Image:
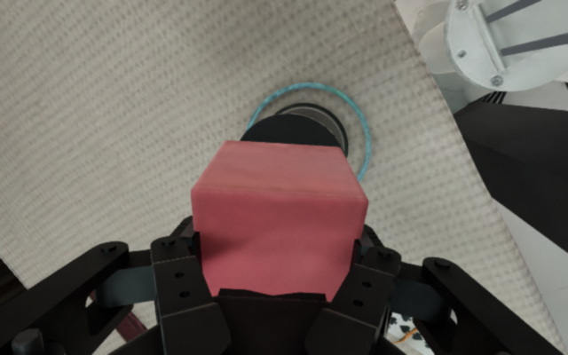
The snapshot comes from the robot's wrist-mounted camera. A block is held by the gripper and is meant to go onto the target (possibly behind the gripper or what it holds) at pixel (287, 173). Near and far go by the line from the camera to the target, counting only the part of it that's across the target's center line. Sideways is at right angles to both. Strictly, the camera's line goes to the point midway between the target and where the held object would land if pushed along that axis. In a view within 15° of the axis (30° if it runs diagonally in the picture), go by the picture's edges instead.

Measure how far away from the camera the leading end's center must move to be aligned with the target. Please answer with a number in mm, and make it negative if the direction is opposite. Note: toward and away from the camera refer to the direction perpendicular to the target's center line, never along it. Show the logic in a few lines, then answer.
Leading end at (278, 194), target at (287, 173)
Gap along the axis ≈ 29.1 mm
Pushed straight on, it lands at (286, 181)
Its miss has a component of 7.5 px away from the camera
Scale that way ≈ 1.3 px/mm
Offset = 7.5 / 1.3 = 5.8 mm
=> -5.8
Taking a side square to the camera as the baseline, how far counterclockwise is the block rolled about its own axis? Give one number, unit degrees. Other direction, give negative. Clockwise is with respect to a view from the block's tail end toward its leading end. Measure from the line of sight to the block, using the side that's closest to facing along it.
-1
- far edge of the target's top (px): (260, 218)
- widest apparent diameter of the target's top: 117 px
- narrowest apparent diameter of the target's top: 110 px
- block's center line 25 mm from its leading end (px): (277, 214)
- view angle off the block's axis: 26°
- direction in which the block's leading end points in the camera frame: [0.01, -0.39, 0.92]
